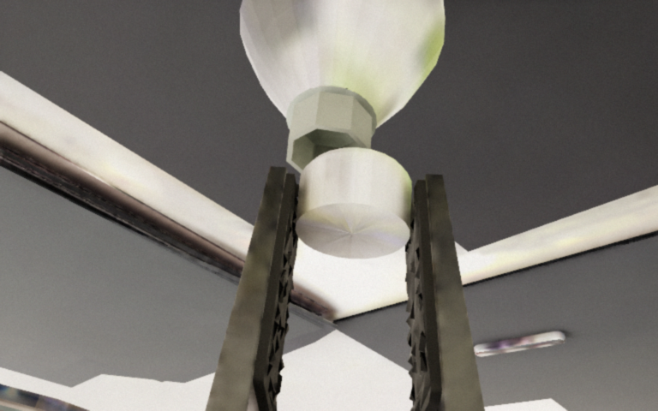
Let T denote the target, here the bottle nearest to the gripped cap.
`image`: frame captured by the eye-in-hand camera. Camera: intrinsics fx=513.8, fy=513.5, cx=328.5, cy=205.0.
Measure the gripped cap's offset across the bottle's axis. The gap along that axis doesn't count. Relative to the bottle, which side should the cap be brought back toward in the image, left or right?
Left

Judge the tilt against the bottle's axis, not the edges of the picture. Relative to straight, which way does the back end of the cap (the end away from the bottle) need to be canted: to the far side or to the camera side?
Camera side

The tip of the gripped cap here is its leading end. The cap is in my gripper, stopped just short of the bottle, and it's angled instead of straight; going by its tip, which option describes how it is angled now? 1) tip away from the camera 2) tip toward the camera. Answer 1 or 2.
2

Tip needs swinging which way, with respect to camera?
Away from the camera.
